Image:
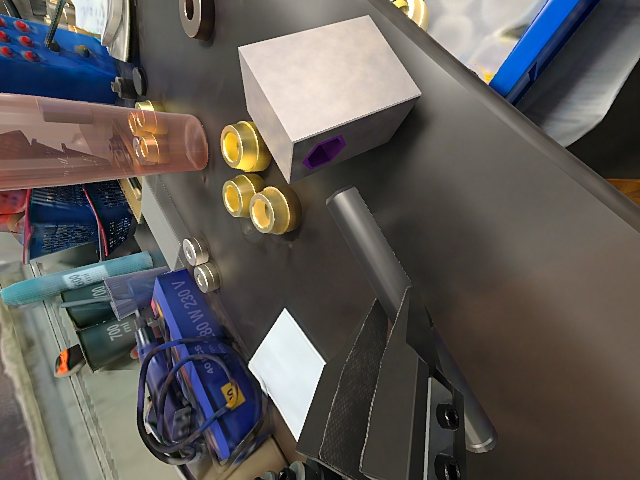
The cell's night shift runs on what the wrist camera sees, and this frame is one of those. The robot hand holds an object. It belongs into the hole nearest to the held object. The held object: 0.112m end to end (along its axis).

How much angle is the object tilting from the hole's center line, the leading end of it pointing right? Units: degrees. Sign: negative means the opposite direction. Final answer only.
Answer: 1
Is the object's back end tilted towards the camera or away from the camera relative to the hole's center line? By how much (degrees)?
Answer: towards, 1°
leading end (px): (340, 193)
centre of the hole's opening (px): (324, 153)
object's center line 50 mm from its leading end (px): (397, 294)
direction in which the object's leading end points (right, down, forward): [-0.47, -0.87, 0.14]
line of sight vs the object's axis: 75°
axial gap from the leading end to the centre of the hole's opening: 20 mm
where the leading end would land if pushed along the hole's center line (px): (318, 157)
